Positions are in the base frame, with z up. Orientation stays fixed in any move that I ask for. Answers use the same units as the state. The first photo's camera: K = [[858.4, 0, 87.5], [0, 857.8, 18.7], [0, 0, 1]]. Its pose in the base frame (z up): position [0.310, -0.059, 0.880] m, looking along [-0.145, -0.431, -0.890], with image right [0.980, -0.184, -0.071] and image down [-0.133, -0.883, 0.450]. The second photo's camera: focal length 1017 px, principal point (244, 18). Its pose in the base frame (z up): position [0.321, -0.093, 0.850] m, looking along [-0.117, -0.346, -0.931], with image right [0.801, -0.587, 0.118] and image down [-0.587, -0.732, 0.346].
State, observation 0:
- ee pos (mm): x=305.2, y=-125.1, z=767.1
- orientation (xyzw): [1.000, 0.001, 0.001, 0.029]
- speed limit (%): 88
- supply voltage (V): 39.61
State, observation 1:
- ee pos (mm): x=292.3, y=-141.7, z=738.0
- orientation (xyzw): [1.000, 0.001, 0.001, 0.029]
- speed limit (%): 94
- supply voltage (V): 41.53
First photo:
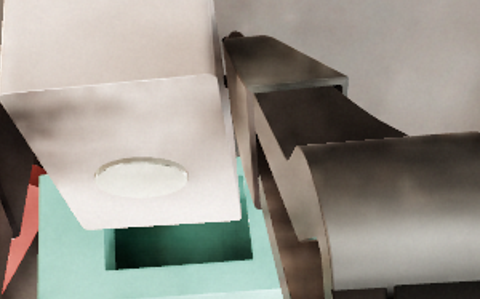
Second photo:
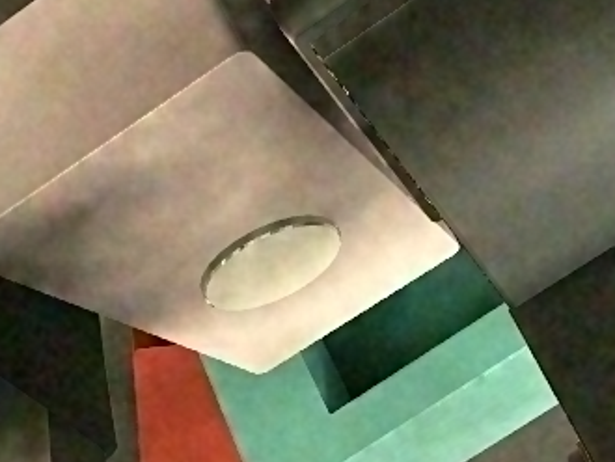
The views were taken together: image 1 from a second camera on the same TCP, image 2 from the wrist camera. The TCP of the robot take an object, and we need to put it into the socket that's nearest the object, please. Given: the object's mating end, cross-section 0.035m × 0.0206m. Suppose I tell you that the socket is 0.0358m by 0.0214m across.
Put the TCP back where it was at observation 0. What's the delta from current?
x=12.9, y=16.6, z=29.1

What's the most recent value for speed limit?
94%
